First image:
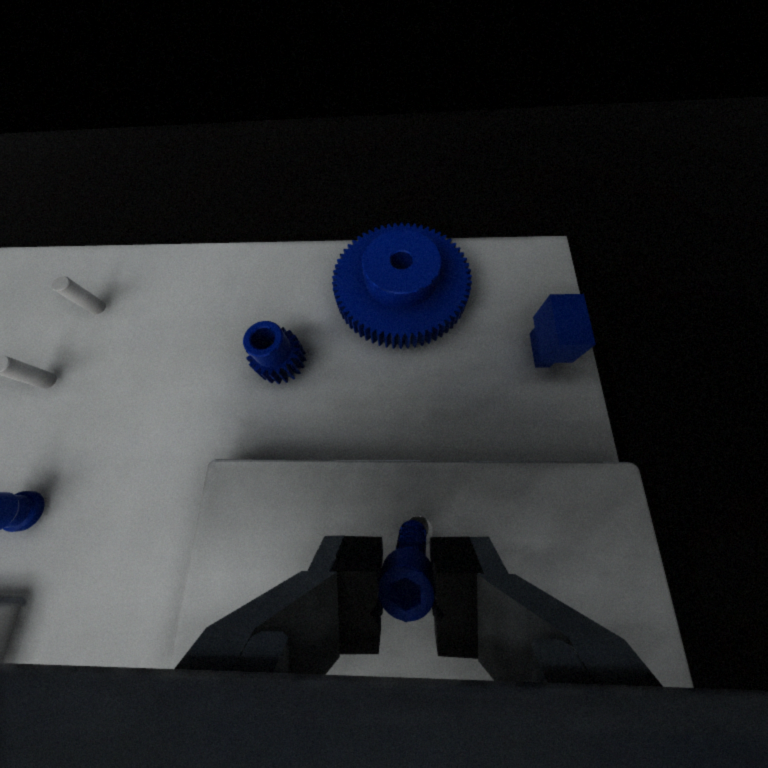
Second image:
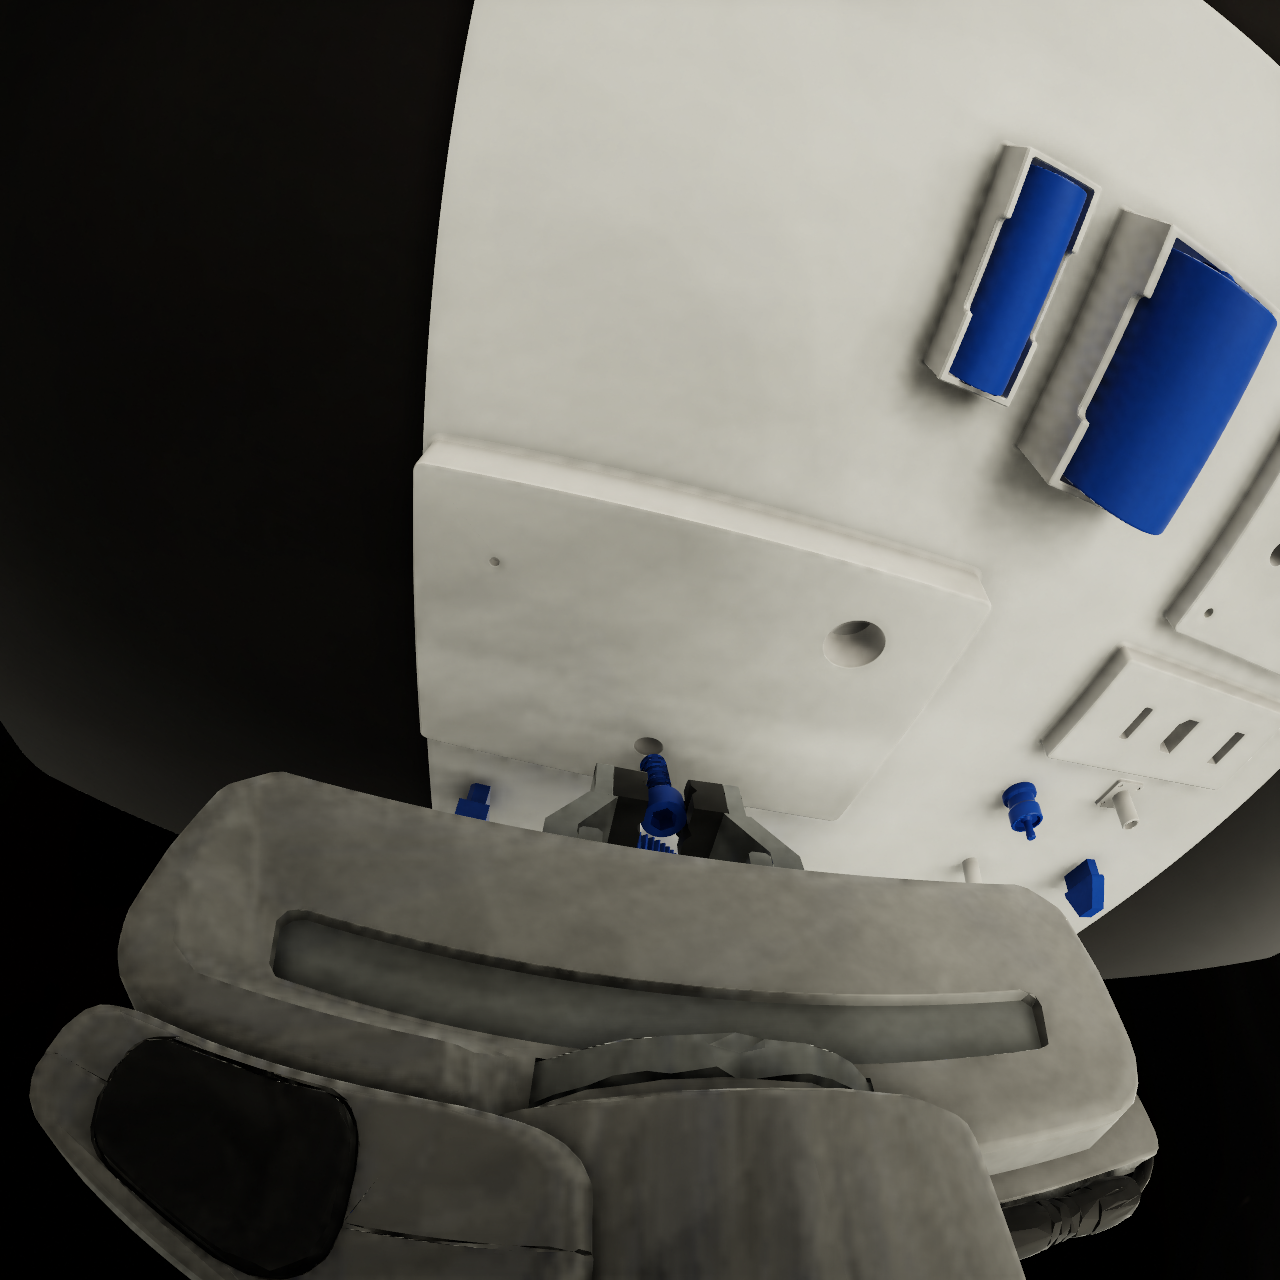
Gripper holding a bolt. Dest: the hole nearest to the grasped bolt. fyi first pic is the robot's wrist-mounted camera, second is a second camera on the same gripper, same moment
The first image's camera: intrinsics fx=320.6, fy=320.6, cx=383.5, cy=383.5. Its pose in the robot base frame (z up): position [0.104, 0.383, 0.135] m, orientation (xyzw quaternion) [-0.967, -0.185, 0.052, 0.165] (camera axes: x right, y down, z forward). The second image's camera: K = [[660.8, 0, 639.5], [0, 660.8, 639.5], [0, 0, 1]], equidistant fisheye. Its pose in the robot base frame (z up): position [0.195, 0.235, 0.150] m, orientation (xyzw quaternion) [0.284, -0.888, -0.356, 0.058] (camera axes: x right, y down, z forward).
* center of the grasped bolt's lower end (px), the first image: (412, 532)
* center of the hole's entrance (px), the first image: (418, 531)
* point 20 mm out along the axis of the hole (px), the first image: (423, 538)
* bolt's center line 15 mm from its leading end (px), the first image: (409, 560)
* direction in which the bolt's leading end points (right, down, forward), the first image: [0.15, -0.03, 0.99]
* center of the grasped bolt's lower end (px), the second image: (653, 765)
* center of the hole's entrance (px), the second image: (648, 747)
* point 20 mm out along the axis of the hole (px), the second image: (642, 799)
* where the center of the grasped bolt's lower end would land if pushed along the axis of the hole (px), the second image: (654, 748)
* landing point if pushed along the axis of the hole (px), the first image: (411, 530)
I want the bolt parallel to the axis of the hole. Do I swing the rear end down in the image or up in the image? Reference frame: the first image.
up
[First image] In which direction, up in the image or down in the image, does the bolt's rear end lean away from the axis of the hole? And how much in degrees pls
22° down
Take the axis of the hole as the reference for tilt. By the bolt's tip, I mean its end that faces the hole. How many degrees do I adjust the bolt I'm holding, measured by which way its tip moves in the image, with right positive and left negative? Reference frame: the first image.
-6°
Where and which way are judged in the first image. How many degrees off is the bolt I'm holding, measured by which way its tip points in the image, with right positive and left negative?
6°
